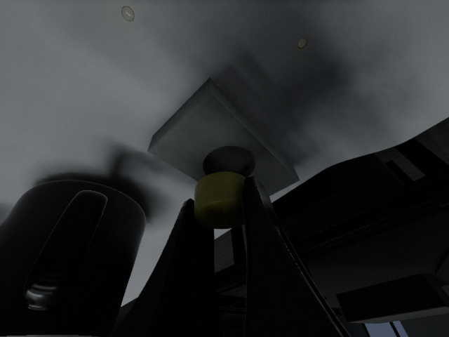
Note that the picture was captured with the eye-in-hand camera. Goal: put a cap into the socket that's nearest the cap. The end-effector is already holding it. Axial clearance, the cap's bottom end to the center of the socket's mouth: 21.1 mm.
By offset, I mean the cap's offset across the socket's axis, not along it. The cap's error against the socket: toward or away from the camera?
Toward

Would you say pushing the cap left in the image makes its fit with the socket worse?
Yes

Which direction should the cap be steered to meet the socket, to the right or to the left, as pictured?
It should be steered to the right.

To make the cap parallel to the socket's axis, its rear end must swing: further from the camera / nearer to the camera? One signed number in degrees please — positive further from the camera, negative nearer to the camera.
-1

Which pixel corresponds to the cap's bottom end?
[222, 190]

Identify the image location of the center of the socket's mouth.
[229, 166]

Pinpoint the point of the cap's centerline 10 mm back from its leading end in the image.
[223, 205]

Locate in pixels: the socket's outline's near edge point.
[227, 145]

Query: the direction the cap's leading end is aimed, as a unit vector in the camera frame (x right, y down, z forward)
[-0.06, -0.73, 0.68]

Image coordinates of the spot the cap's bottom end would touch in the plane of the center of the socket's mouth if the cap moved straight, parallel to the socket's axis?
[220, 163]

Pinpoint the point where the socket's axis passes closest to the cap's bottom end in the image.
[232, 192]
